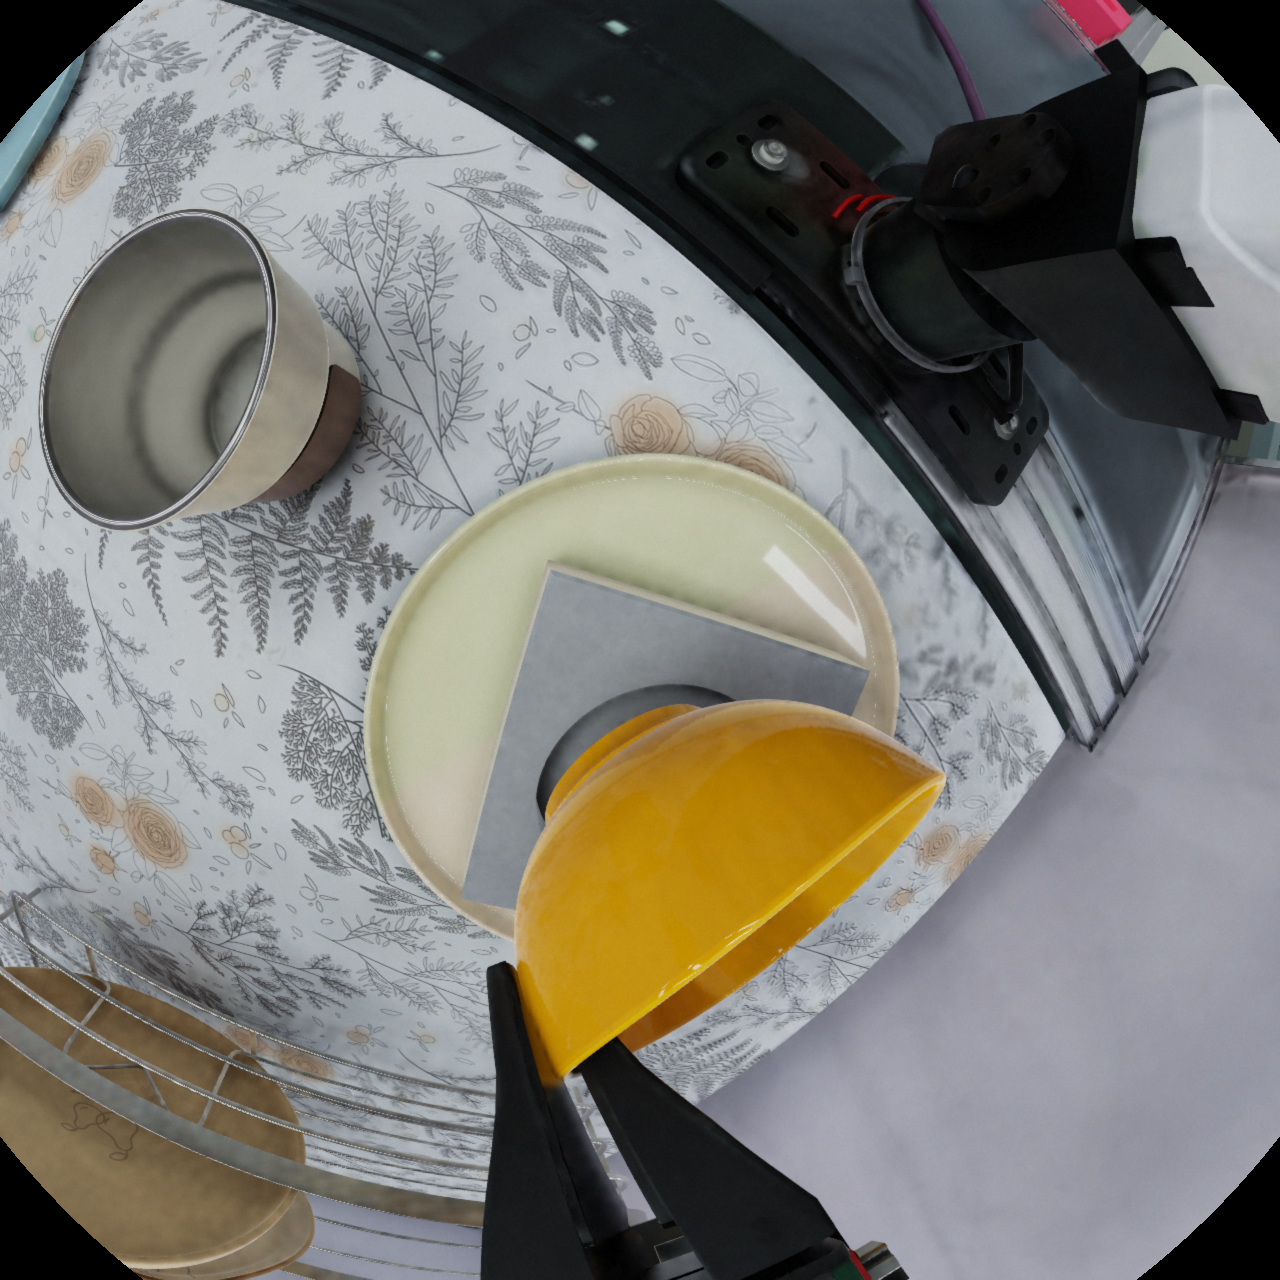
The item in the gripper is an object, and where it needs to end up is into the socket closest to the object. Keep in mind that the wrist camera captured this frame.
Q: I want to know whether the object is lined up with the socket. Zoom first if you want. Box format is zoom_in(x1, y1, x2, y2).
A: zoom_in(220, 330, 920, 1030)
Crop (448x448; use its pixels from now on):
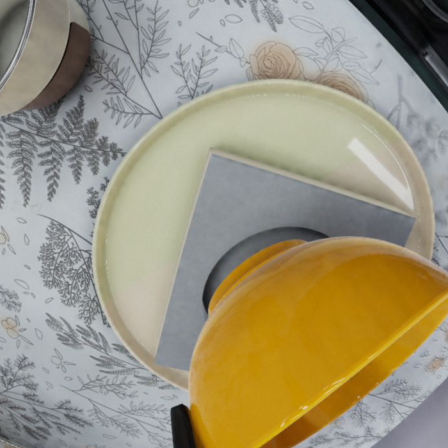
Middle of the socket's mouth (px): [283, 302]
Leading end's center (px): [264, 287]
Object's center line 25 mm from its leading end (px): [299, 331]
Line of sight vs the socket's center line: 34°
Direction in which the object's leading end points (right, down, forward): [-0.55, -0.58, 0.60]
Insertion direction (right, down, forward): [-0.19, -0.25, 0.95]
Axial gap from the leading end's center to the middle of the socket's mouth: 26.9 mm
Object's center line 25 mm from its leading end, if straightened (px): [276, 319]
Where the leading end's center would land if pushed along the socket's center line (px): [254, 260]
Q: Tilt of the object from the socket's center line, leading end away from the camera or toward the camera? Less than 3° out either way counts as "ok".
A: Toward
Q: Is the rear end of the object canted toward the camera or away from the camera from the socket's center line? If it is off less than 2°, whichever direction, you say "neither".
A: Away
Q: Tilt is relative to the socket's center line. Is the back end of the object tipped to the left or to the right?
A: right
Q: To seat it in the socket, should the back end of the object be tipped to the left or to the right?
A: left
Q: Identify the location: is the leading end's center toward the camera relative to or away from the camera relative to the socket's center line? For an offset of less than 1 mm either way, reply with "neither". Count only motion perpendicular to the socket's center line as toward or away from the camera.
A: Toward
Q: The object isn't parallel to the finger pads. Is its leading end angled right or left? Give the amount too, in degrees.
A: 11° left
